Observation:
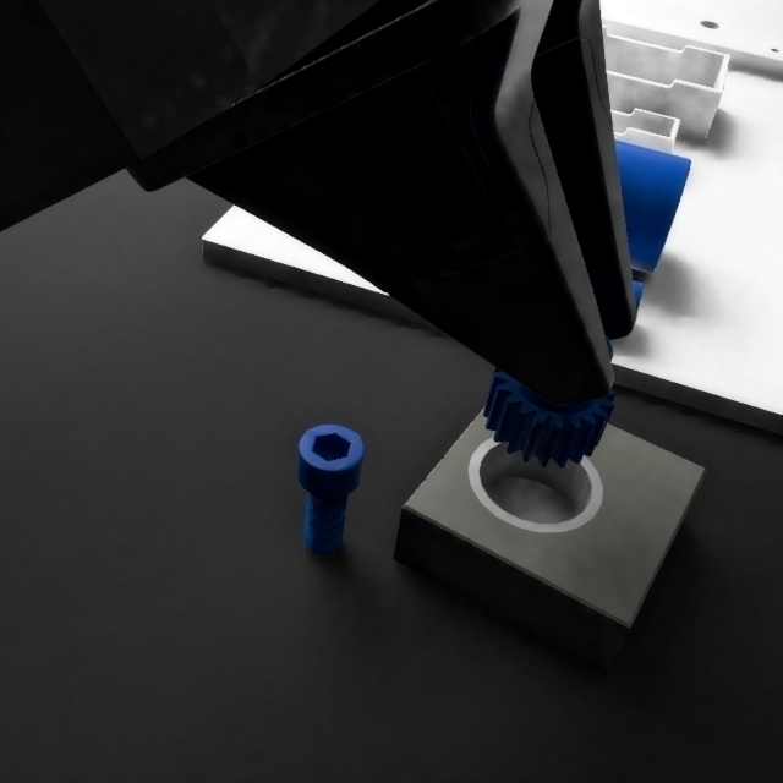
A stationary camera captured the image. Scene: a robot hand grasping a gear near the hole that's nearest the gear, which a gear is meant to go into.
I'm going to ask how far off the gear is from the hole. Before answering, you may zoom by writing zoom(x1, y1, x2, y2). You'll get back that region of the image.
zoom(390, 360, 640, 610)
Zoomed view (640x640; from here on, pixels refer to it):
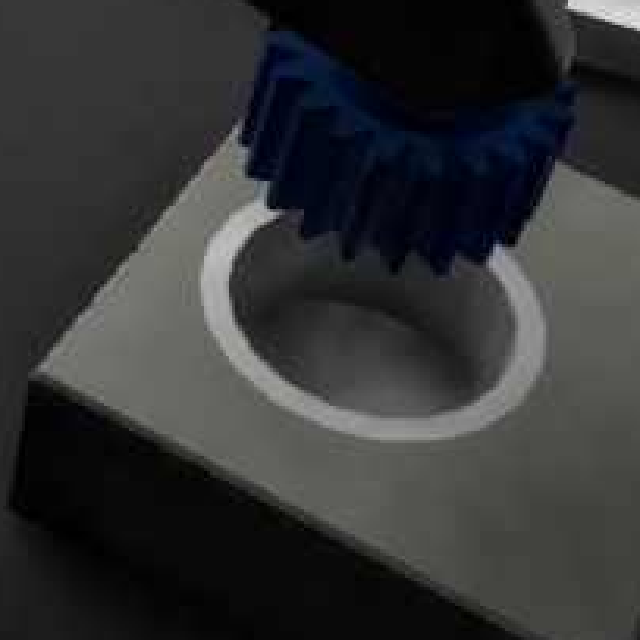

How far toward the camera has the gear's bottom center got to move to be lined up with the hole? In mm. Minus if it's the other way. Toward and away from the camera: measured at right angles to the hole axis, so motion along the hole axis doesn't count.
-4.8

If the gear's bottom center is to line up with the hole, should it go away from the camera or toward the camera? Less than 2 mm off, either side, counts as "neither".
away

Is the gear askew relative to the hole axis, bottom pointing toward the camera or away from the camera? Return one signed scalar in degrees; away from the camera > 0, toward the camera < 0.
1

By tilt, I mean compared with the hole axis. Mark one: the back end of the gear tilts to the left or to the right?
right

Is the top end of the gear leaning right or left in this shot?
Right.

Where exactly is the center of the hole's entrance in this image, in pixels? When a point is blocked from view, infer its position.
[372, 305]

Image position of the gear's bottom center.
[387, 162]

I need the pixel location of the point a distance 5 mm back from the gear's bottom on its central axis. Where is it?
[404, 114]

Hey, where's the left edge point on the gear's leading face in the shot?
[242, 114]

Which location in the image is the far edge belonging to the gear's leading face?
[416, 69]

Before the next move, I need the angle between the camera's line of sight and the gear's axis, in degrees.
47

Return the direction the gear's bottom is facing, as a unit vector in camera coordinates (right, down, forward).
[-0.14, 0.72, 0.68]

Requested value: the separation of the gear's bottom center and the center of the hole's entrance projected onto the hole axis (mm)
19.4

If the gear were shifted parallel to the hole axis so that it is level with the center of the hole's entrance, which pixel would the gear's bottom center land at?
[333, 337]
